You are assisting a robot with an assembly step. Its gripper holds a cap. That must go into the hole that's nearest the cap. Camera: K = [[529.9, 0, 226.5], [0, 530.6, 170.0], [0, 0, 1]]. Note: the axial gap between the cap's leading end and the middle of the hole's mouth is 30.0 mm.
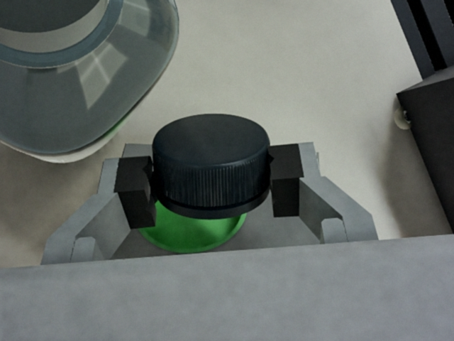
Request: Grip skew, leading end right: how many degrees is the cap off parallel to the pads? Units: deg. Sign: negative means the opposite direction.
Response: -4
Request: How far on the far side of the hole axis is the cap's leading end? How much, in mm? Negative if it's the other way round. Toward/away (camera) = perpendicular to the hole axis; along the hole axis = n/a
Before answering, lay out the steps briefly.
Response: Leading end at [212, 186], hole at [190, 203]
Gap along the axis ≈ 30.0 mm
Pushed straight in, it lands at [215, 235]
Its miss has a component of 34.0 px closer to the camera
Scale that way ≈ 2.07 px/mm
Offset = 34.0 / 2.07 = 16.4 mm
Final answer: -16.4
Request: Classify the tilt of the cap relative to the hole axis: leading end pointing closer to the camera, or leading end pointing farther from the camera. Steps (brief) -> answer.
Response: If it were straight, the cap would be seen about 39° from end-on
It's seen about 58° from end-on
Its rear end leans 58 - 39 = 19° farther from the camera, so its leading end points closer to the camera
Final answer: Closer
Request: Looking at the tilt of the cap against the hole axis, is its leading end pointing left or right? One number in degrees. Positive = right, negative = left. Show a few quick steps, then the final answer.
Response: Leading end at [212, 186]
10 mm back along its center line: [211, 160]
If it were straight, that would be at [212, 167]
The difference has a component of 0.5 px right
At about 3.04 px/mm, that's 0.5 / 3.04 = 0.2 mm
Its rear end leans asin(0.2 / 10) = 1° that way, so its leading end points left
Final answer: -1
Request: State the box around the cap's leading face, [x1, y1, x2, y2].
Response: [155, 158, 270, 219]
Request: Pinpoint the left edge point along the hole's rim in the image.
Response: [136, 207]
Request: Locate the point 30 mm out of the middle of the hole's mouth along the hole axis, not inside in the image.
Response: [185, 153]
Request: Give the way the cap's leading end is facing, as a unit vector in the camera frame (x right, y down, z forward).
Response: [0.02, 0.86, 0.50]
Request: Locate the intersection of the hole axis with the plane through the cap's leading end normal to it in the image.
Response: [185, 153]
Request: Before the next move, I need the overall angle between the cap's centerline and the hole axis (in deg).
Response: 19
